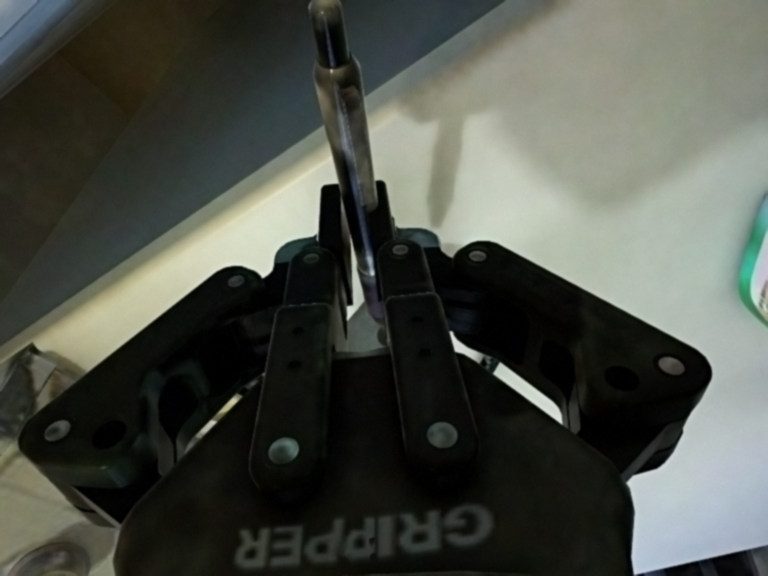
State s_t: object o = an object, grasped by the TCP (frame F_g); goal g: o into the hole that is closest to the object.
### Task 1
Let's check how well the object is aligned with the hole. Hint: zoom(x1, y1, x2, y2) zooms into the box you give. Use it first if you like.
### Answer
zoom(340, 290, 440, 390)
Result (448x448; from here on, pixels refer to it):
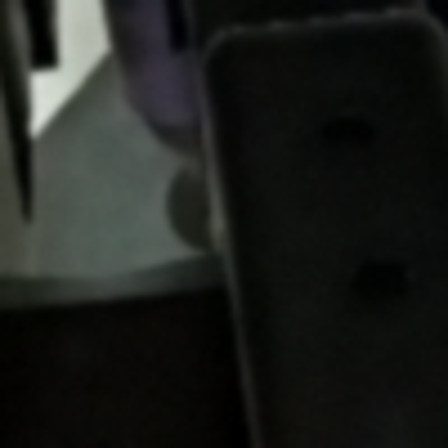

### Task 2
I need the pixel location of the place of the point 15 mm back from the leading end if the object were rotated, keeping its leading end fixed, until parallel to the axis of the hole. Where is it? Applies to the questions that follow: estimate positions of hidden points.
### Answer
x=165, y=79

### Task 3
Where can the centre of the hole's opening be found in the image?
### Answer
x=222, y=201

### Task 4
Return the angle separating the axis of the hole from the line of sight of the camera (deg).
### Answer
24°

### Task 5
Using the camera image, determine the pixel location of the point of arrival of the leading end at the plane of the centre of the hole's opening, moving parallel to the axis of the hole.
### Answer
x=216, y=217

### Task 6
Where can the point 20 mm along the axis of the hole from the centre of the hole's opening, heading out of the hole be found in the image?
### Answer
x=193, y=121

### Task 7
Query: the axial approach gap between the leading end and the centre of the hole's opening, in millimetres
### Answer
17.9 mm

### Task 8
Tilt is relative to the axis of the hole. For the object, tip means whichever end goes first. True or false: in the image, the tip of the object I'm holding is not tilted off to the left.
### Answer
False

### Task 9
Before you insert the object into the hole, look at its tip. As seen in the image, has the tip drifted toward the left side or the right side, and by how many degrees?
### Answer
The left side, 5 degrees

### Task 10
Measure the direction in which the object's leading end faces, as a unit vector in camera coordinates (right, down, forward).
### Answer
[0.07, 0.49, 0.87]

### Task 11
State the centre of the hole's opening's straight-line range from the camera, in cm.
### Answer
23.7 cm

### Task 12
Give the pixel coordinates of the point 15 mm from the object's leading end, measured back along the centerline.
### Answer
x=178, y=76

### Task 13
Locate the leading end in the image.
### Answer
x=190, y=146
